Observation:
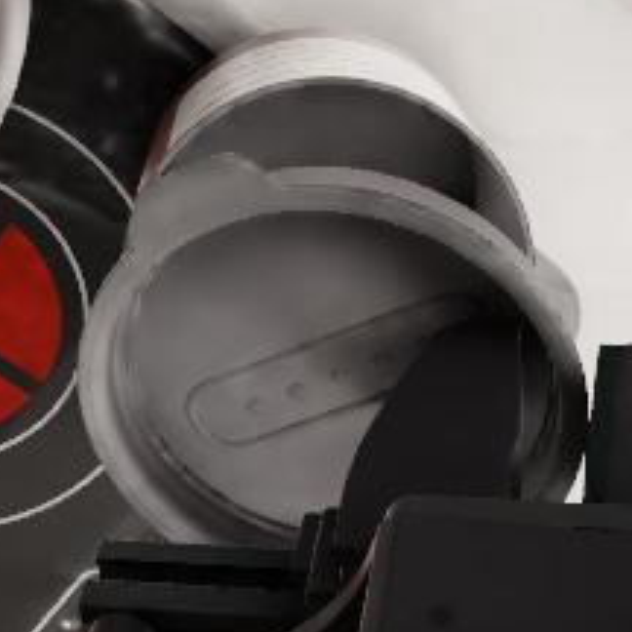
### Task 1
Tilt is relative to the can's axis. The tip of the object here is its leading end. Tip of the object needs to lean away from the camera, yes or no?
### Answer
Yes

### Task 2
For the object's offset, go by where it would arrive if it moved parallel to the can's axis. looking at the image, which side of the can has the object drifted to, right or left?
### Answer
left

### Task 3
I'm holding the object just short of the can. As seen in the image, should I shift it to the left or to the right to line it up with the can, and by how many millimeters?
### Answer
To the right, 0.8 mm

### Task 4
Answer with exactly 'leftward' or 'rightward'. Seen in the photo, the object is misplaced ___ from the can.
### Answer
leftward

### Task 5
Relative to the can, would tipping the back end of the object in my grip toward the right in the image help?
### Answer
Yes

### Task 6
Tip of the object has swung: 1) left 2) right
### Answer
2
